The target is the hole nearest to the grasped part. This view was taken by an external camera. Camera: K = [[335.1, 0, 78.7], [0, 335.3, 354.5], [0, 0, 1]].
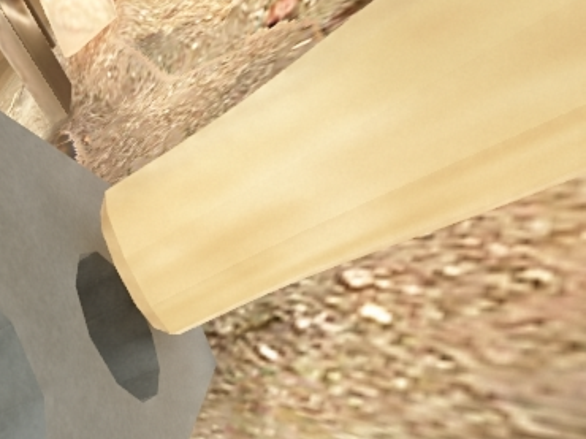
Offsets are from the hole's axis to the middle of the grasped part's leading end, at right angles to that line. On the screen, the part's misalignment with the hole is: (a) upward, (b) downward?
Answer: (a) upward
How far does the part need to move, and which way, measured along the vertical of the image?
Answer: 9.3 mm toward the bottom
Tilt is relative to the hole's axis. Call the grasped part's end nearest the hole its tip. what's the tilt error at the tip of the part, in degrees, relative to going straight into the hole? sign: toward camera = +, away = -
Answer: +4°
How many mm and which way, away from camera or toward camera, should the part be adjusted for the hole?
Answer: 3.0 mm toward the camera.
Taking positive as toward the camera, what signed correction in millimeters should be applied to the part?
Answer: +3.0 mm
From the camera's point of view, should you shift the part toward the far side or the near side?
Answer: The near side
